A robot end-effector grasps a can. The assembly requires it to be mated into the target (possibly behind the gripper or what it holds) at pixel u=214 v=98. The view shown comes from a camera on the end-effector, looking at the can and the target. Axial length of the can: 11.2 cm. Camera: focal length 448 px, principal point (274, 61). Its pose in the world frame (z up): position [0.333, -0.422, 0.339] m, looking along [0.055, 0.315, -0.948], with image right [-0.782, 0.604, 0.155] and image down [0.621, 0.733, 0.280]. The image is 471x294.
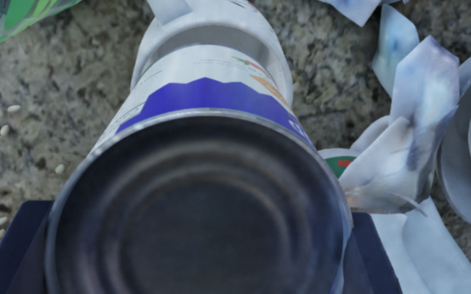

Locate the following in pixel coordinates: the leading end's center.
(207, 118)
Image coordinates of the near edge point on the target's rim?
(210, 24)
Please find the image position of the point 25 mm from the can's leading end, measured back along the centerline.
(207, 136)
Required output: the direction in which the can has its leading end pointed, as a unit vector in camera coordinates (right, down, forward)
[-0.14, -0.18, 0.97]
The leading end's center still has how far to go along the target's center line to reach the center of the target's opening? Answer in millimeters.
28.3 mm
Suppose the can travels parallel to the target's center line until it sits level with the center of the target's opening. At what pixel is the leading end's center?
(206, 98)
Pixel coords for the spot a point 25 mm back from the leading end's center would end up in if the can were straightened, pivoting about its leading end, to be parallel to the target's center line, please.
(208, 141)
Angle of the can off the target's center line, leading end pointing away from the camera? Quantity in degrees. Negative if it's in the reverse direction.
6
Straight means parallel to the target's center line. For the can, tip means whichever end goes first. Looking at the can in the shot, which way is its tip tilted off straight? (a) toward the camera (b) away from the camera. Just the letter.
b
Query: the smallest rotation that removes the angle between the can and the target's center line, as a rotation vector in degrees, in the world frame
[-5, 3, 0]
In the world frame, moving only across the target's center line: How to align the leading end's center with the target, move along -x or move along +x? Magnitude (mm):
3.0 mm -x
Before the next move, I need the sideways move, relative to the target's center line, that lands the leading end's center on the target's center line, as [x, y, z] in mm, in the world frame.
[-3.0, 2.6, 0.0]
